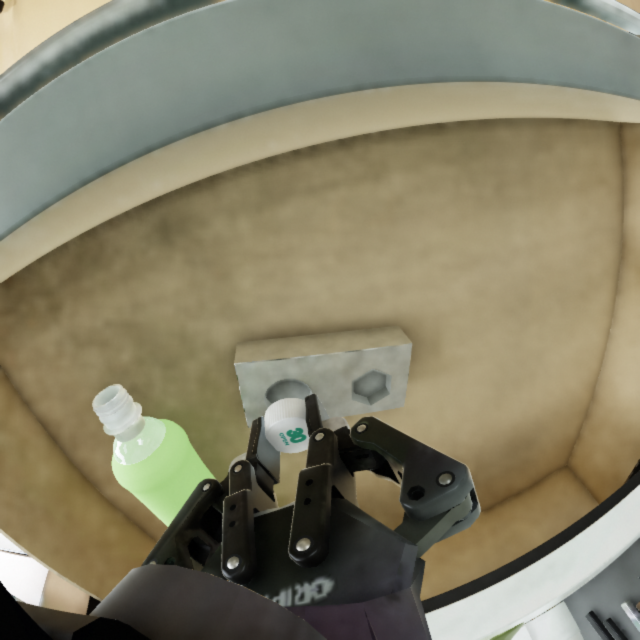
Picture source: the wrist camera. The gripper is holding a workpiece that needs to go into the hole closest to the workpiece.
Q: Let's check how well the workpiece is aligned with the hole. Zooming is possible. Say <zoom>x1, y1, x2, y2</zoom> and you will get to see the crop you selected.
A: <zoom>230, 360, 340, 470</zoom>
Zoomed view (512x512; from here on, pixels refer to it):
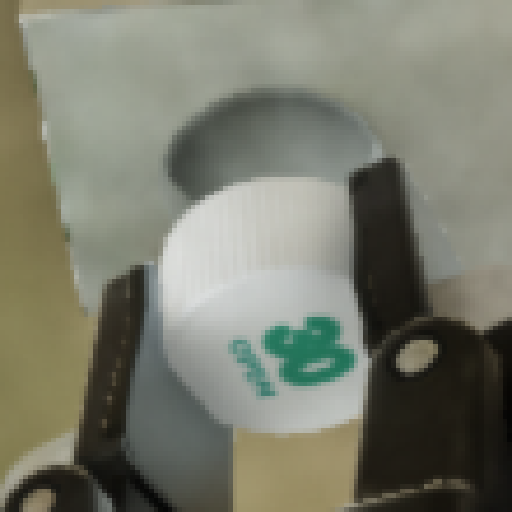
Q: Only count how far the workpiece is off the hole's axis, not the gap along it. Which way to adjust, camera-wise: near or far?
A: Far.
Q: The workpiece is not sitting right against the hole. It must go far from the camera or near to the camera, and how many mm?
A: Far from the camera, by 4.0 mm.
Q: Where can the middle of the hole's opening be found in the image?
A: (272, 180)
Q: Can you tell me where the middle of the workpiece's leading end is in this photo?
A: (281, 265)
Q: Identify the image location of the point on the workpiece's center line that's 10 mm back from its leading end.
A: (287, 322)
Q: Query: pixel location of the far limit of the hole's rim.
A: (282, 263)
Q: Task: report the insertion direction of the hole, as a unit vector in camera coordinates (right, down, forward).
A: [-0.15, -0.42, 0.89]
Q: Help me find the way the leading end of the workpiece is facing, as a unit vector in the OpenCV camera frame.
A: [-0.15, -0.45, 0.88]
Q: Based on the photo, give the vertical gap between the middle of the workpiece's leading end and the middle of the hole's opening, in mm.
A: 22.3
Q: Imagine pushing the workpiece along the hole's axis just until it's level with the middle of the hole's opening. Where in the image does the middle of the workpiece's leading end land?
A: (267, 157)
